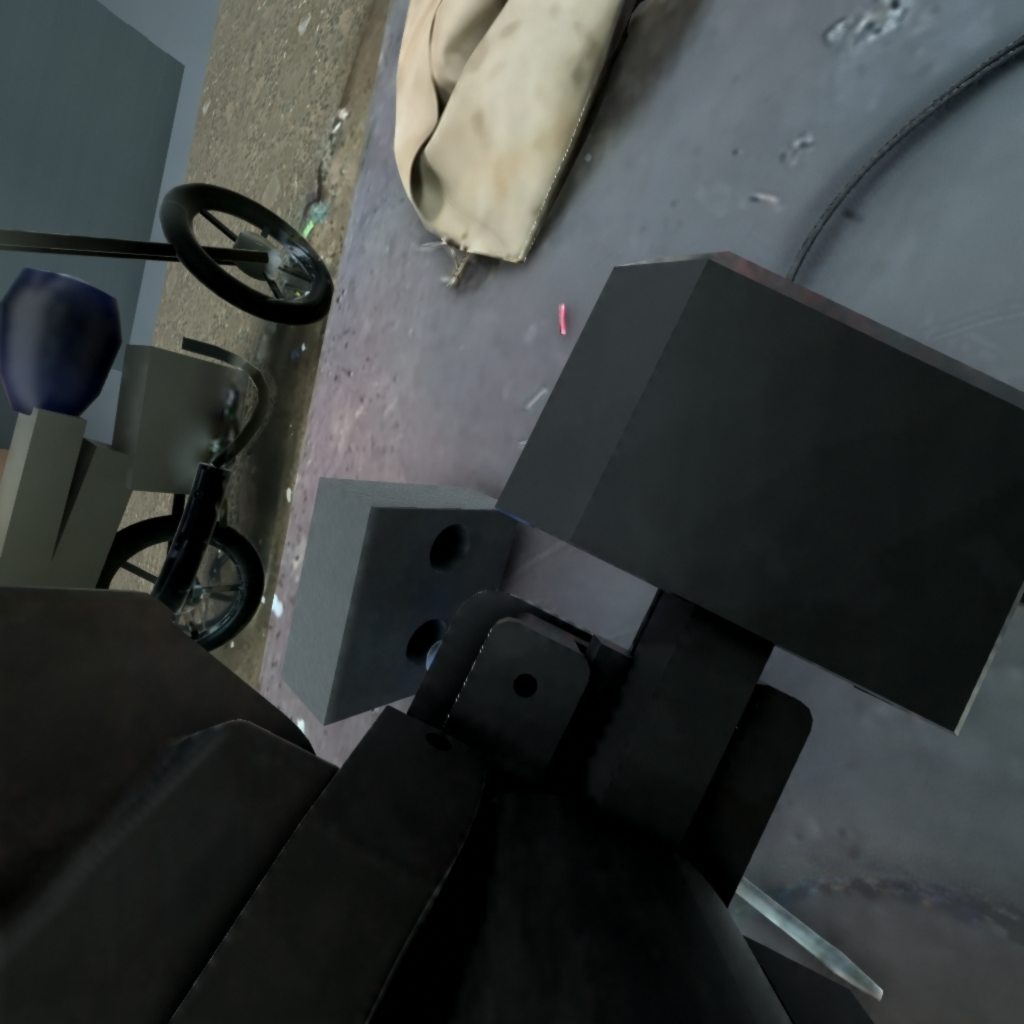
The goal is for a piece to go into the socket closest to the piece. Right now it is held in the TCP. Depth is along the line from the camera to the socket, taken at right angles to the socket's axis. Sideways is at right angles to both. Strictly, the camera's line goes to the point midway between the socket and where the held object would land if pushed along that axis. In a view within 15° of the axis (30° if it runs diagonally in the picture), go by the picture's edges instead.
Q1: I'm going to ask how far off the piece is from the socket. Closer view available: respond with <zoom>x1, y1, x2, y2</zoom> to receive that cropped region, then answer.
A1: <zoom>390, 600, 490, 700</zoom>
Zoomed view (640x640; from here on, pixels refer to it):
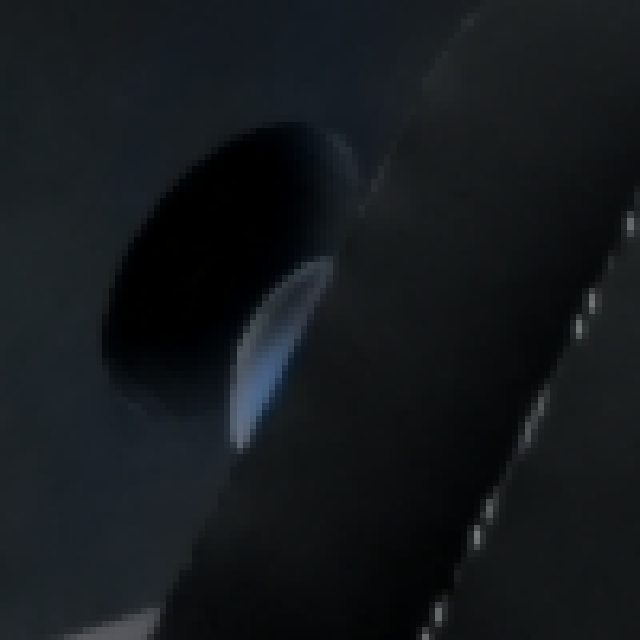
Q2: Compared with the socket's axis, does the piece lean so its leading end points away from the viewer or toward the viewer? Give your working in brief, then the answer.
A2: If it were straight, the piece would be seen about 54° from end-on
It's seen about 59° from end-on
Its tail end leans 59 - 54 = 5° away from the viewer, so its leading end points toward the viewer
Answer: toward
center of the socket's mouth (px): [236, 271]
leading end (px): [289, 323]
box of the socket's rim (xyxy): [102, 121, 362, 419]
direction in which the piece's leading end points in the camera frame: [-0.75, -0.39, 0.53]
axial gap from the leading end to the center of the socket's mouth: 5.2 mm
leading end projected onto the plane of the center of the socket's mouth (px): [231, 278]
